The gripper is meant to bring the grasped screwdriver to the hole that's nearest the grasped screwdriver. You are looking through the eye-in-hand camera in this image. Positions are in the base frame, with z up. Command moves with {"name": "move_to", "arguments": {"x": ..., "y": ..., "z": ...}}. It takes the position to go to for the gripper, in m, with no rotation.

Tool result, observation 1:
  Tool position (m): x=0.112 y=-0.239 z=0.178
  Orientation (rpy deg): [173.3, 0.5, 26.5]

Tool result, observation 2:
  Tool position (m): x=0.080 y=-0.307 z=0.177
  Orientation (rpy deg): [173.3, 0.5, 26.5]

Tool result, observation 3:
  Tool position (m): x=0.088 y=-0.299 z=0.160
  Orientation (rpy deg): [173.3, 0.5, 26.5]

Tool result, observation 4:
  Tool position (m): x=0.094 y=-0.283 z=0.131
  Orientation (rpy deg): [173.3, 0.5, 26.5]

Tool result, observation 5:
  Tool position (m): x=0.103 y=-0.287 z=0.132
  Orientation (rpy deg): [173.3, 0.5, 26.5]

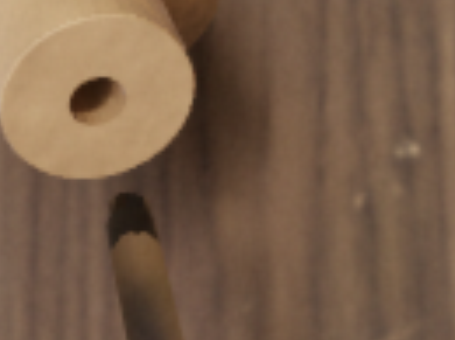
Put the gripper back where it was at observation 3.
{"name": "move_to", "arguments": {"x": 0.088, "y": -0.299, "z": 0.160}}
